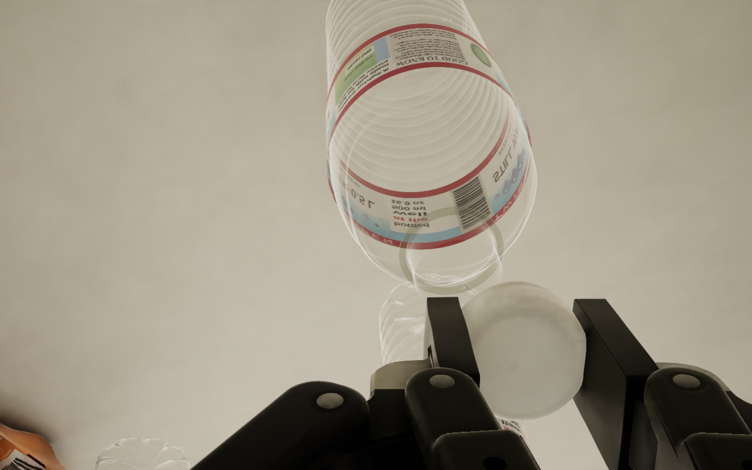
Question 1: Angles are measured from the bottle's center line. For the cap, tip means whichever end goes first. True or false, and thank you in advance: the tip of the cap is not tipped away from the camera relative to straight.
False

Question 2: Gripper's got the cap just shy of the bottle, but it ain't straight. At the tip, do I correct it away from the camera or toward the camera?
Toward

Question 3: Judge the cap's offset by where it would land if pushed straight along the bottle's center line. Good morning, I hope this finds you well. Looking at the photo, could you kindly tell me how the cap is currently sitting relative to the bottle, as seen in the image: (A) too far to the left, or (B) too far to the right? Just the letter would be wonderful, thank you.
B
